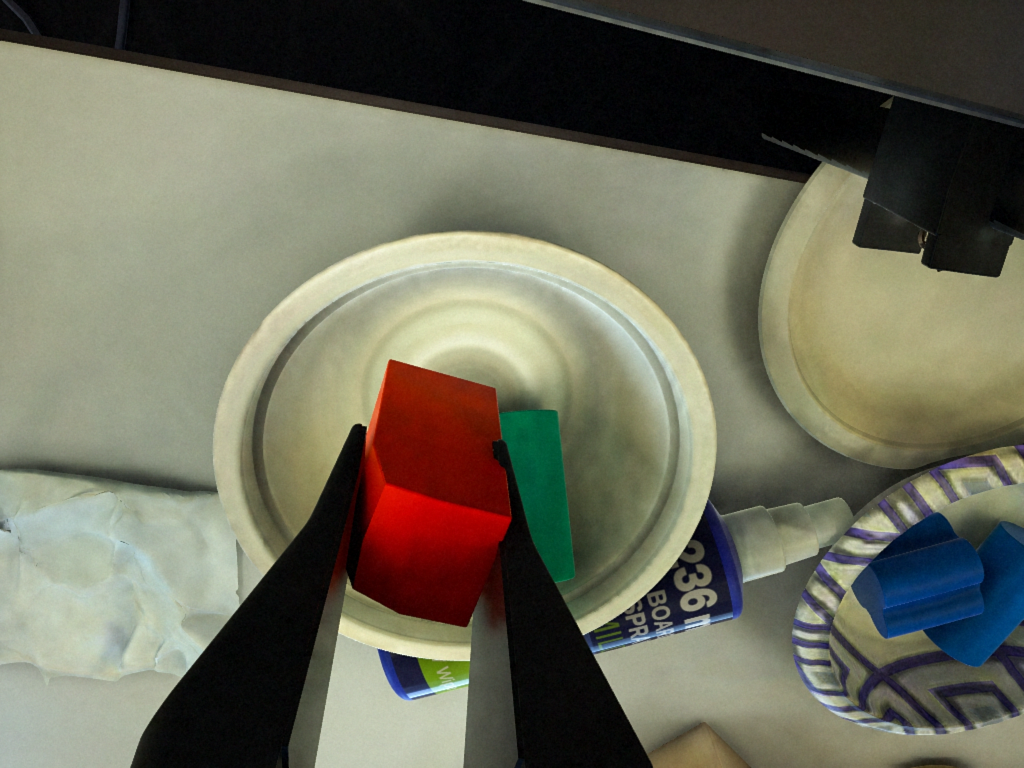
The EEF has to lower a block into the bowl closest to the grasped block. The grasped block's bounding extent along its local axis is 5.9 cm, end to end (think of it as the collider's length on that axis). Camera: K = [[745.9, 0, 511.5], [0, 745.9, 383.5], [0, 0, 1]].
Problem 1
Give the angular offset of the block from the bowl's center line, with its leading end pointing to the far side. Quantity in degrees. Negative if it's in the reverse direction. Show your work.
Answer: If it were straight, the block would be seen about 29° from end-on
It's seen about 28° from end-on
Its tail end leans 29 - 28 = 1° to the near side, so its leading end points to the far side
Final answer: +1

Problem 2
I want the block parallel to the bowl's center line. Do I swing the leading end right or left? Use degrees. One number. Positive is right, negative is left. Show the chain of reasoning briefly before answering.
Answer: Leading end at (427, 420)
50 mm back along its center line: (421, 533)
If it were straight, that would be at (420, 536)
The difference has a component of 1.2 px right
At about 4.85 px/mm, that's 1.2 / 4.85 = 0.2 mm
Its tail end leans asin(0.2 / 50) = 0° that way
Final answer: 0

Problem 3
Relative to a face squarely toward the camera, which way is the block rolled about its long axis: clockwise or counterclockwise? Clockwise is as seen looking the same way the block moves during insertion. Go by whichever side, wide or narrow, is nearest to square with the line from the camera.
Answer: clockwise

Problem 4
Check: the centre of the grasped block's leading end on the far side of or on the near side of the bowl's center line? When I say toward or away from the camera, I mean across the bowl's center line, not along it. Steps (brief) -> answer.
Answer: Leading end at (427, 420), bowl at (469, 477)
Gap along the axis ≈ 19.7 mm
Pushed straight in, it lands at (430, 387)
Its miss has a component of 90.4 px to the near side
Scale that way ≈ 2.88 px/mm
Offset = 90.4 / 2.88 = 31.4 mm
Final answer: near side

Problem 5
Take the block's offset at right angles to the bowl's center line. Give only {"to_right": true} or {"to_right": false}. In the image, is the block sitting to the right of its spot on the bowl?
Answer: {"to_right": false}

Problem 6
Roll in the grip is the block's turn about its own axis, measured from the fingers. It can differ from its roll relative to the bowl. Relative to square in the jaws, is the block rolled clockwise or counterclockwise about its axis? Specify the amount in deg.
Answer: 9 degrees clockwise
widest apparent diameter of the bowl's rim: 447 px
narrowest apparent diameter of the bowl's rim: 378 px
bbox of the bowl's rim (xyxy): [242, 262, 689, 641]
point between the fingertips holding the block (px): (432, 449)
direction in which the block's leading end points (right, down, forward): [-0.07, -0.43, 0.90]
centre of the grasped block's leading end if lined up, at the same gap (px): (471, 515)
